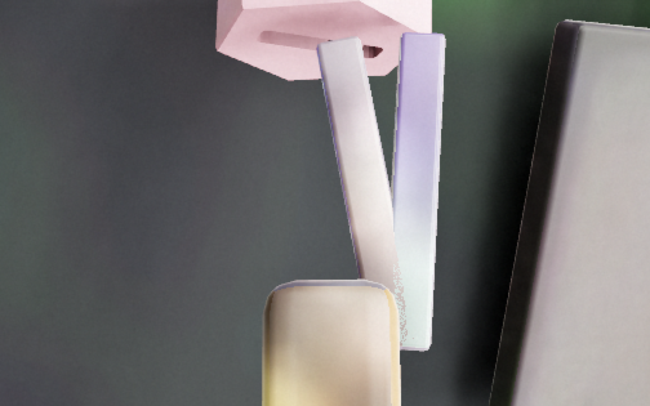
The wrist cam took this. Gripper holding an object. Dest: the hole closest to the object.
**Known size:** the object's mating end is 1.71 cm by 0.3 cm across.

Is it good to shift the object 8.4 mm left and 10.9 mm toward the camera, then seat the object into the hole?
No. That move goes the wrong way. Twist the object 21 degrees clockwise, as seen from its back end. Shift the object 8.4 mm left and 10.9 mm away from the camera. Then slide it straight in.
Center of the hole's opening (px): [320, 44]
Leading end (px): [380, 35]
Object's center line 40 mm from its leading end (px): [383, 333]
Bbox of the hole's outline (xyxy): [254, 29, 385, 59]
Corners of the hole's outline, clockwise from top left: [263, 29], [385, 48], [373, 59], [254, 41]
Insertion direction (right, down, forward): [0.03, -0.99, 0.17]
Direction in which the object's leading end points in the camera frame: [0.01, -0.98, 0.18]

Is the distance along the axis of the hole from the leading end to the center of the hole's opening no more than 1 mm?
No
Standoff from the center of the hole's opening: 3.0 mm
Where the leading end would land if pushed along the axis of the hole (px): [381, 13]
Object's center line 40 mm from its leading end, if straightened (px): [376, 333]
